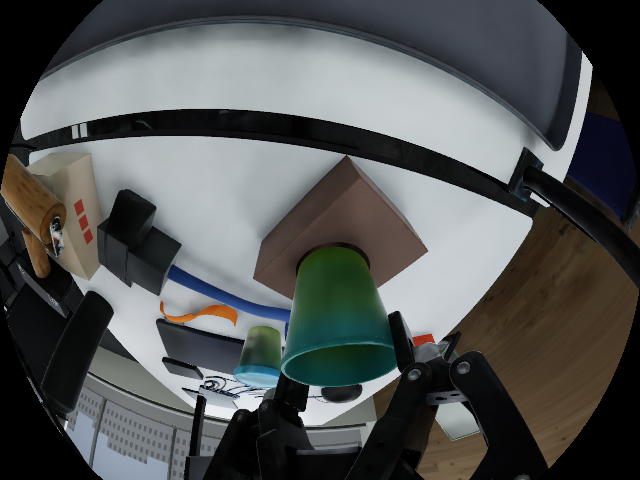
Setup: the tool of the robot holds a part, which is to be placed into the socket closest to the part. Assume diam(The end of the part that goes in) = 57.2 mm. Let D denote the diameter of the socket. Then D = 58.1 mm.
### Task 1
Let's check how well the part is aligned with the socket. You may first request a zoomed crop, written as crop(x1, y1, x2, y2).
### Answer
crop(200, 200, 450, 450)
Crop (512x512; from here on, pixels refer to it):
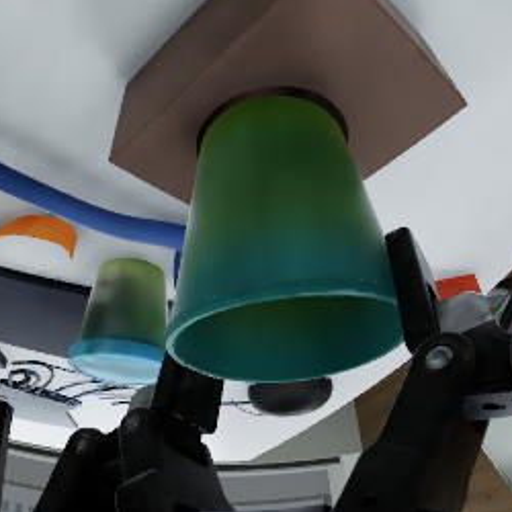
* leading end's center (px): (272, 148)
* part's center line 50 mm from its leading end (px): (285, 265)
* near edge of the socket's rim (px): (264, 87)
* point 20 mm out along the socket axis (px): (279, 188)
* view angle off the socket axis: 45 degrees
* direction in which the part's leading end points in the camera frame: [-0.04, -0.58, 0.81]
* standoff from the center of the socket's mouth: 3.2 mm
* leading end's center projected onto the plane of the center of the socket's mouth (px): (271, 142)

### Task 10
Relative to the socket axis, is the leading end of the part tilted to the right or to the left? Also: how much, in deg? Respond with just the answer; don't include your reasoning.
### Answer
right, 1 degree

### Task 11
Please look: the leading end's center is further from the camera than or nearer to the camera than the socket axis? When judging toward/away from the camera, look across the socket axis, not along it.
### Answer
nearer

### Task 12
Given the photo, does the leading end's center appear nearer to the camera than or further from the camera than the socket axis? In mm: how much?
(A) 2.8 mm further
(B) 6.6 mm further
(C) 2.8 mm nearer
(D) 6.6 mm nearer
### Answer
C

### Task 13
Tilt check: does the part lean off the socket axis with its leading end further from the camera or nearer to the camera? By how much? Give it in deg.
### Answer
further, 1 degree
